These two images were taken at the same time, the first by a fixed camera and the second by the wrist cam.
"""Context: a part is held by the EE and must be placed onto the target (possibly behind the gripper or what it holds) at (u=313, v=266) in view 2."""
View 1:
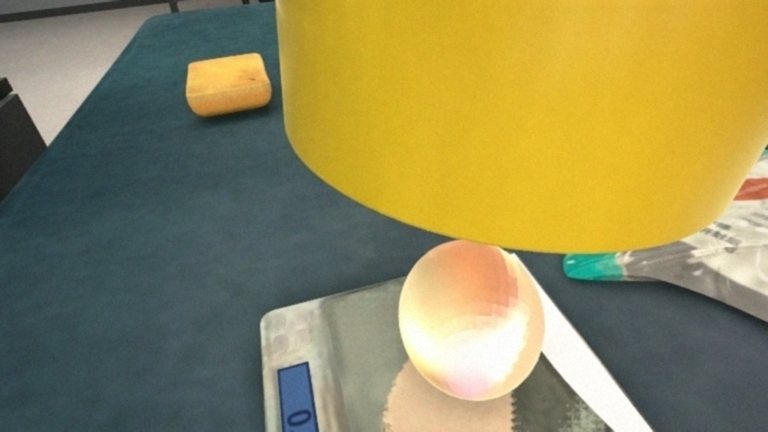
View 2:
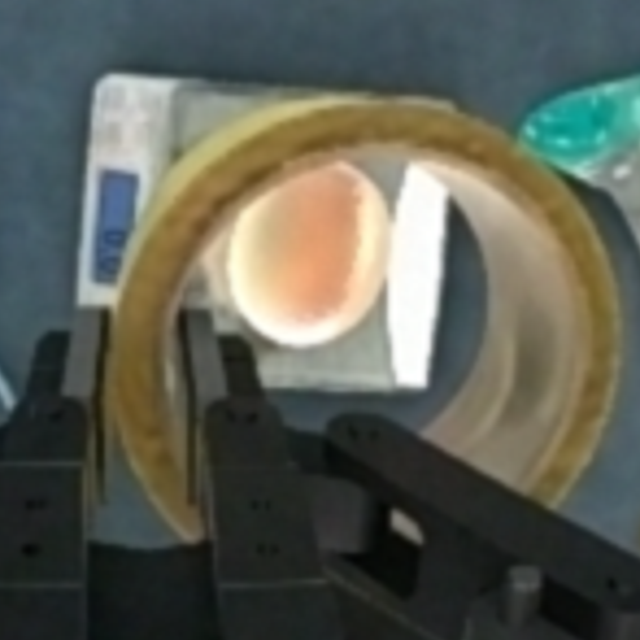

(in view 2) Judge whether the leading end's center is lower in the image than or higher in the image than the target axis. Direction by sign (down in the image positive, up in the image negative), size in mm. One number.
+3.3
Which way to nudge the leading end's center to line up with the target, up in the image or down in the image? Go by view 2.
Up
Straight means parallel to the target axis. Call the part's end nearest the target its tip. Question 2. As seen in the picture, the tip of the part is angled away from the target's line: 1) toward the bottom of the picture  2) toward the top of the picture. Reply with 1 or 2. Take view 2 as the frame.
2
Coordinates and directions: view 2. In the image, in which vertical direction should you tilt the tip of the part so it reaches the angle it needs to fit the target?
Down
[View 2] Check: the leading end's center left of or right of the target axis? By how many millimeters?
1.3 mm right
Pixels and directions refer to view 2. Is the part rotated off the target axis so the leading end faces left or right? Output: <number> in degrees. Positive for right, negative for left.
-7
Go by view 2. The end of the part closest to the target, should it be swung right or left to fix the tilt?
It should be swung right.
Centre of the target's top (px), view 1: (472, 265)
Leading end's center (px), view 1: (494, 121)
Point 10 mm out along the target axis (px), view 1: (474, 241)
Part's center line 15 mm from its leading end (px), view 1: (508, 59)
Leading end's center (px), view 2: (329, 310)
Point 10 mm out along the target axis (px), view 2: (315, 271)
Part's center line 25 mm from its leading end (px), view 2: (351, 335)
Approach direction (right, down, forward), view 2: [-0.09, 0.02, 1.00]
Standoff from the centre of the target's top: 50.7 mm
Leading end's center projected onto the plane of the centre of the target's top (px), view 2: (317, 277)
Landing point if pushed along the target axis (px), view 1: (481, 270)
